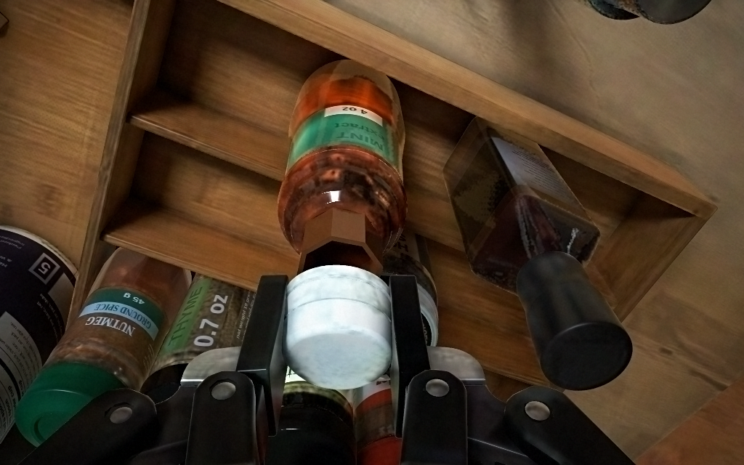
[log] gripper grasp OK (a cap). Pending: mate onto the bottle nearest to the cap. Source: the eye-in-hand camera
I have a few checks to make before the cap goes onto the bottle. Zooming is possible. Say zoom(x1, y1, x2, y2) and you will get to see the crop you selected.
zoom(280, 210, 490, 420)
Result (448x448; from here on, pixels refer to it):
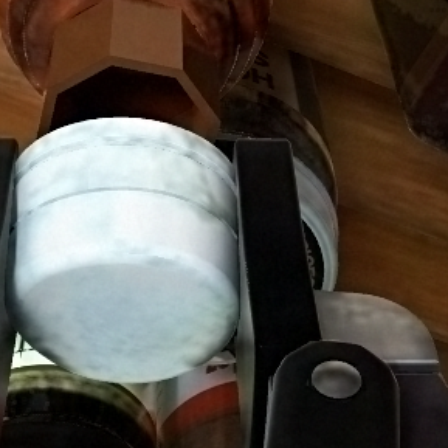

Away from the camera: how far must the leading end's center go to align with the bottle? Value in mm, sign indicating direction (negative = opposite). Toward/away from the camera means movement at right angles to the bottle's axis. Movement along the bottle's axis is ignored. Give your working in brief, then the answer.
Leading end at (126, 192), bottle at (126, 135)
Gap along the axis ≈ 6.9 mm
Pushed straight on, it lands at (127, 160)
Its miss has a component of 25.3 px away from the camera
Scale that way ≈ 6.26 px/mm
Offset = 25.3 / 6.26 = 4.0 mm
So: -4.0

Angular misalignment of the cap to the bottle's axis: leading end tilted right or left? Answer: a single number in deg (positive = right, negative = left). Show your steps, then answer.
Leading end at (126, 192)
20 mm back along its center line: (121, 327)
If it were straight, that would be at (120, 301)
The difference has a component of 2.1 px right
At about 8.82 px/mm, that's 2.1 / 8.82 = 0.2 mm
Its back end leans asin(0.2 / 20) = 1° that way, so its leading end points left
So: -1

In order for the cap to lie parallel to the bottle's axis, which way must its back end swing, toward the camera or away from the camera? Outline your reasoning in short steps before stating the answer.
If it were straight, the cap would be seen about 37° from end-on
It's seen about 50° from end-on
Its back end leans 50 - 37 = 13° away from the camera, so its leading end points toward the camera
So: toward

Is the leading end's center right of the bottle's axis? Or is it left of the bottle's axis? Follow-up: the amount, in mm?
right, 0.2 mm

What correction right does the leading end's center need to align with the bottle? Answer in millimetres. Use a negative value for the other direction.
-0.2
